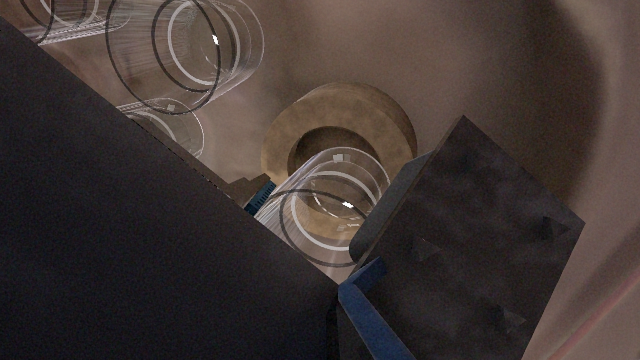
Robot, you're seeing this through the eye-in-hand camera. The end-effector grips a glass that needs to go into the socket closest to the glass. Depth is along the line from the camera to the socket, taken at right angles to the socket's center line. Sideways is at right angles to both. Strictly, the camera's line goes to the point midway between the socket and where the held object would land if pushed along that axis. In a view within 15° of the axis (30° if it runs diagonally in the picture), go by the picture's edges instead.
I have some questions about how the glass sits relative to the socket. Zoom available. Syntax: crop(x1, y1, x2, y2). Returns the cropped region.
crop(210, 80, 430, 300)
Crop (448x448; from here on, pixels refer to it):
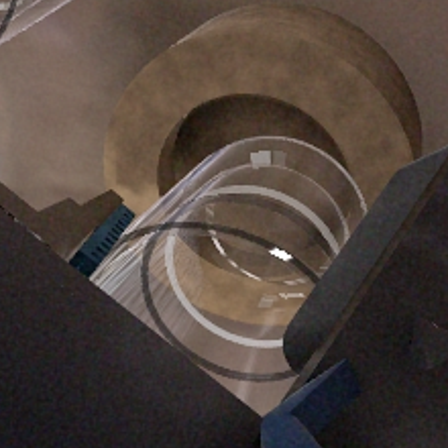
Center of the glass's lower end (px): (276, 220)
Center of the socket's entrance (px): (251, 190)
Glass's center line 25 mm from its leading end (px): (253, 267)
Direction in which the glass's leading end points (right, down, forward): [0.27, -0.41, 0.87]
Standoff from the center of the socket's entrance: 1.4 mm
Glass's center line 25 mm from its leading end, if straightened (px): (254, 267)
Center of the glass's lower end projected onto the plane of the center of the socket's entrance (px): (277, 217)
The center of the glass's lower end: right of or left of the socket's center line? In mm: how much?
9.2 mm right
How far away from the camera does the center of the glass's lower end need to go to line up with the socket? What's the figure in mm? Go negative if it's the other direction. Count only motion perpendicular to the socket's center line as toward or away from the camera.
-3.5
